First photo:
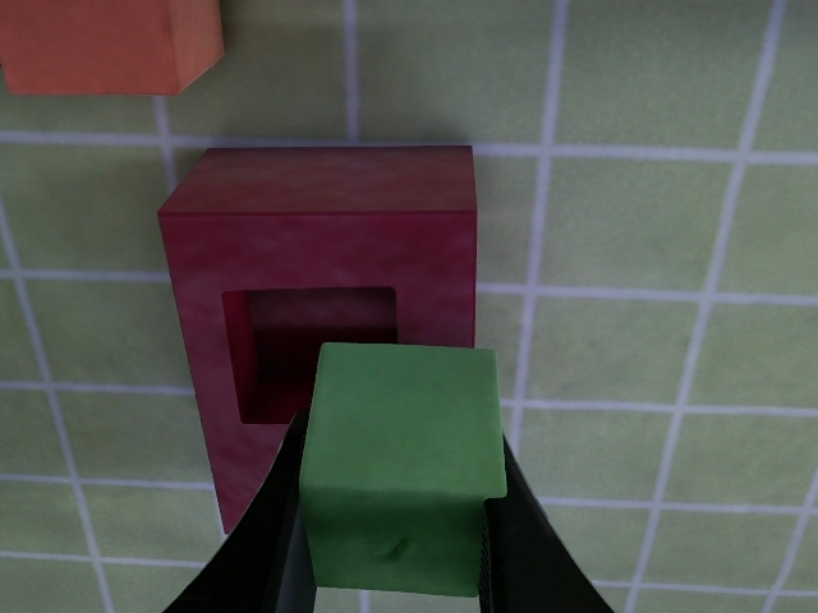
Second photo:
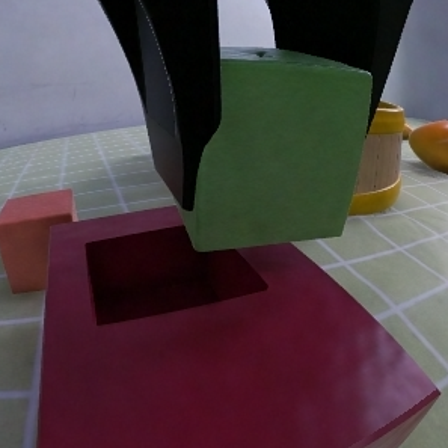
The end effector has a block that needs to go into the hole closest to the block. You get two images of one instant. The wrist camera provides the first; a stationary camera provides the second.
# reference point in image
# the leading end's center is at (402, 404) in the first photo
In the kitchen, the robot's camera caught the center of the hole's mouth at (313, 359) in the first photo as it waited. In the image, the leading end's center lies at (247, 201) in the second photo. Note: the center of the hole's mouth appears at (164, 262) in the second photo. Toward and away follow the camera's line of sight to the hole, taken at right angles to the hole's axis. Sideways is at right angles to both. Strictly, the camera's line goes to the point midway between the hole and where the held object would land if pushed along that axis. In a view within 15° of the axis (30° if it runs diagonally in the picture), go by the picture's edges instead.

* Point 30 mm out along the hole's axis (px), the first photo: (290, 447)
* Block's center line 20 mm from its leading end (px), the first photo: (399, 480)
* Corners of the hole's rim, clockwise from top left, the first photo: (217, 286), (395, 286), (401, 425), (241, 423)
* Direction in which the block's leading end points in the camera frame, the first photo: [0.02, -0.63, 0.78]
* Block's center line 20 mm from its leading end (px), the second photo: (254, 117)
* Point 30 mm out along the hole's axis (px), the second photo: (155, 138)
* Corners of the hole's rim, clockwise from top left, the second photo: (82, 241), (207, 220), (272, 289), (93, 326)
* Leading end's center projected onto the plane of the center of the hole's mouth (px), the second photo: (244, 252)
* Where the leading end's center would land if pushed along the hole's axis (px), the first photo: (405, 367)
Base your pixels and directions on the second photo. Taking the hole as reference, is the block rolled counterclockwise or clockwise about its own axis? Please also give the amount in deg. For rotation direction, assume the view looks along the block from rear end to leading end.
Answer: Clockwise, 6°
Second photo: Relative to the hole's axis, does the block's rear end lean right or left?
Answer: Right
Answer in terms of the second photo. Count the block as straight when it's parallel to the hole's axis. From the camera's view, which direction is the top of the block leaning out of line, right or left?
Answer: Right
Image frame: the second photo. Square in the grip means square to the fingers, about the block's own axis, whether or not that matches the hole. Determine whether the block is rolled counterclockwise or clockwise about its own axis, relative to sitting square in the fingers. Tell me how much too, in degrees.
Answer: Clockwise, 7°
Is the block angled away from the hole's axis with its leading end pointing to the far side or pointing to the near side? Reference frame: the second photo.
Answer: Far side
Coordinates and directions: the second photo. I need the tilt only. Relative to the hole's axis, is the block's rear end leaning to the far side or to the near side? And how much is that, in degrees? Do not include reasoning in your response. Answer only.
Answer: Near side, 7°
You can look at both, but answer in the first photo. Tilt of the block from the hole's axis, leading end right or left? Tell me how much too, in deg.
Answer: Left, 3°
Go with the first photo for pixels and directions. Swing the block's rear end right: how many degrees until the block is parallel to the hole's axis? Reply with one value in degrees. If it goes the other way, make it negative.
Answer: -3
